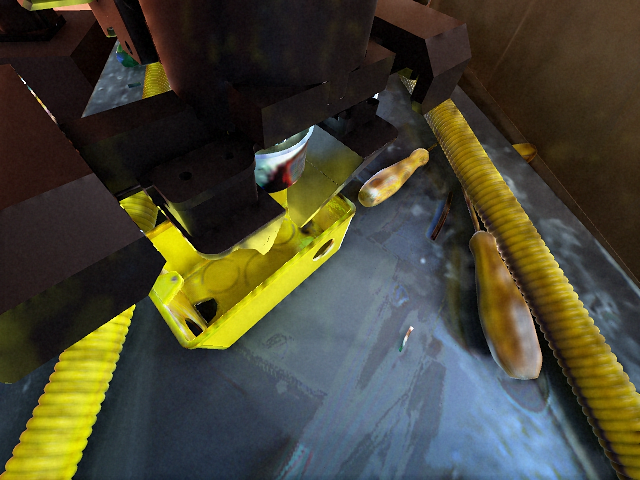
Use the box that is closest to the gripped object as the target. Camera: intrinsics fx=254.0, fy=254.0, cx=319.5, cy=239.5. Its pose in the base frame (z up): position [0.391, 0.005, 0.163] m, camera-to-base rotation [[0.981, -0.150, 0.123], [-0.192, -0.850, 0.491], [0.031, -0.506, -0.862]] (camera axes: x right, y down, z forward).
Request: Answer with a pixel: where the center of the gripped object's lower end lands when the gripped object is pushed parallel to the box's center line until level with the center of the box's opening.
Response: (272, 203)

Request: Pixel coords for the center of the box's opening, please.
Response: (247, 226)

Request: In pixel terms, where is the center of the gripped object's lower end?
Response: (264, 160)

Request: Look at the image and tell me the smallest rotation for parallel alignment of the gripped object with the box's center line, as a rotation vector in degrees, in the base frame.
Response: [-3, 0, 0]

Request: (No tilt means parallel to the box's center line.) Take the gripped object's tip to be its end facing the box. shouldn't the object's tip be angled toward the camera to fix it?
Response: yes

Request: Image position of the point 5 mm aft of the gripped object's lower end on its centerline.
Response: (262, 152)

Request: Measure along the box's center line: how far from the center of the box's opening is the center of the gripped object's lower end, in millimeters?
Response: 32 mm

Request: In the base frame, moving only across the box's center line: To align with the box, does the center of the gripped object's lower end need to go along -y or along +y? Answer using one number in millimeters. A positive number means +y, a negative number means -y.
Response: -14

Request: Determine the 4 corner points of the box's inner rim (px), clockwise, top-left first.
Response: (125, 249), (284, 152), (354, 206), (189, 342)

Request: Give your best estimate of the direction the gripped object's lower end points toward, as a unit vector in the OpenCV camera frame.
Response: [-0.04, 0.46, 0.89]

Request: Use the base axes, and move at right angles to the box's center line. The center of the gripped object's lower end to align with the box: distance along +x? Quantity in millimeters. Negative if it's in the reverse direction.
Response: -15

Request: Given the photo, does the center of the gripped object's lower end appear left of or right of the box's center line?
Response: Right

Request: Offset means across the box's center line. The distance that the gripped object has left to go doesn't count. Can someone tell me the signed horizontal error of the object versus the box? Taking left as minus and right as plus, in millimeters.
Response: +17 mm

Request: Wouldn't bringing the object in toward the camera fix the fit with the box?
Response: Yes
